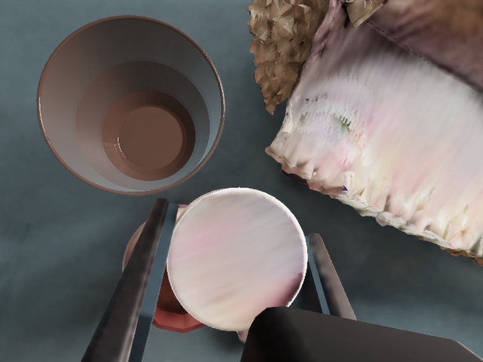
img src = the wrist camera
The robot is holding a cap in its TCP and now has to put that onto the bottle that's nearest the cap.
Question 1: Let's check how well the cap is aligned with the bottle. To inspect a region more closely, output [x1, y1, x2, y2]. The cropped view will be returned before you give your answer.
[70, 90, 340, 360]
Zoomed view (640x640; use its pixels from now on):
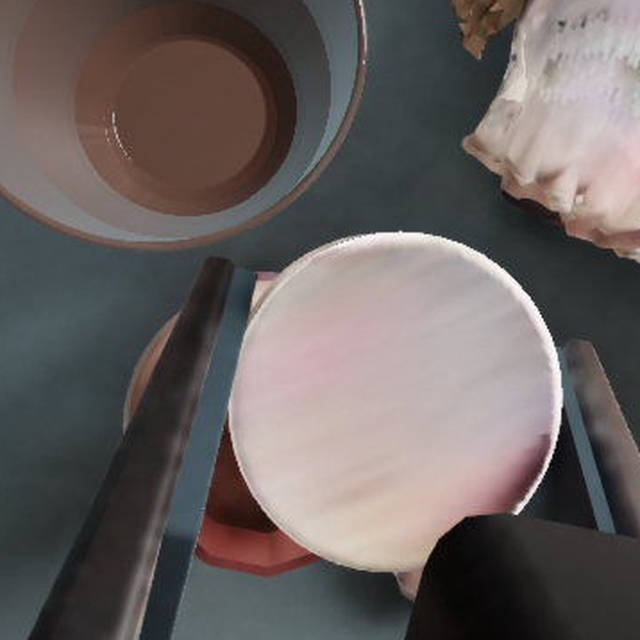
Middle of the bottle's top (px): (269,453)
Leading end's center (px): (379,378)
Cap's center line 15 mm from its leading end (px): (397,397)
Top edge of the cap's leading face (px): (380,233)
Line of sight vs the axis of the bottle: 12.9 degrees
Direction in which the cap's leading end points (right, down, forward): [-0.17, 0.03, 0.98]
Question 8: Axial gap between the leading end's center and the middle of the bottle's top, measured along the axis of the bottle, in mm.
Unclear from nearly end-on: probably 0 to 10 mm. A look from the side would help.
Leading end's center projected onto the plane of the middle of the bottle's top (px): (373,372)
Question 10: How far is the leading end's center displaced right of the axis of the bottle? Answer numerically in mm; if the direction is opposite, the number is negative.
15.2
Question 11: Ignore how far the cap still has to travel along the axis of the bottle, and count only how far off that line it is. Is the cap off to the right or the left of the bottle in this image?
The right
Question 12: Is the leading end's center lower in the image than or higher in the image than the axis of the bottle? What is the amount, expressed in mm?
Higher, 11.3 mm
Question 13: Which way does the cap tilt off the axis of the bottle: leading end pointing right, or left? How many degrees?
Left, 0.2 degrees
